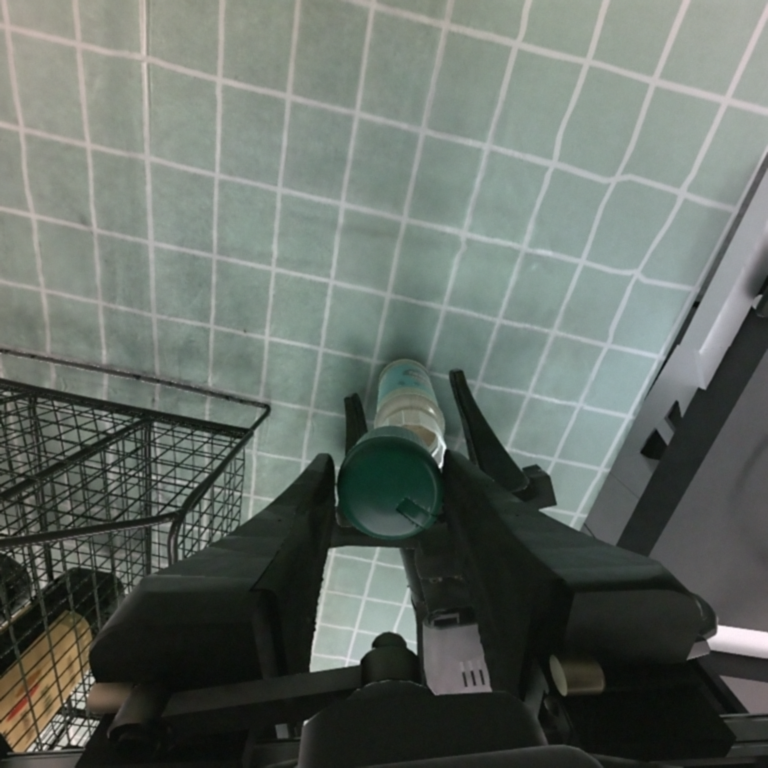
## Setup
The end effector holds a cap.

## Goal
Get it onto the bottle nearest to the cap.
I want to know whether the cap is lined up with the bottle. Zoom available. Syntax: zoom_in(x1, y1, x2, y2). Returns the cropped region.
zoom_in(290, 350, 490, 550)
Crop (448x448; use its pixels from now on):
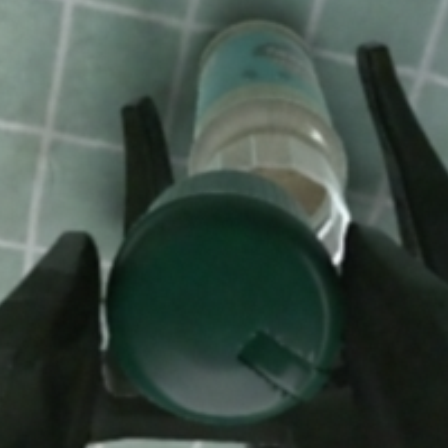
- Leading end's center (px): [226, 257]
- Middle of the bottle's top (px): [270, 232]
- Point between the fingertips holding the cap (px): [221, 275]
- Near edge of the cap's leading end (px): [222, 168]
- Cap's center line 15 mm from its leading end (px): [226, 295]
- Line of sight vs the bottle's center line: 32°
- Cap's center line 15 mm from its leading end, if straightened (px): [226, 310]
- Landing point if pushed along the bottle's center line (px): [227, 220]

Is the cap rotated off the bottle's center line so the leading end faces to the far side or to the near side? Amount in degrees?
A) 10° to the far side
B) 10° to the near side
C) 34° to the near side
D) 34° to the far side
A

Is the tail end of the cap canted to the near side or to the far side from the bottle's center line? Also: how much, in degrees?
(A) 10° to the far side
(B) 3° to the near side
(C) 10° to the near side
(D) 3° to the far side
C

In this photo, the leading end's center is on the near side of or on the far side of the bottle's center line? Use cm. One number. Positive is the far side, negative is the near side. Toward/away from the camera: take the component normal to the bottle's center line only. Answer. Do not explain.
-0.30

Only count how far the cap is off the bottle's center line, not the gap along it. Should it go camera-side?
No.
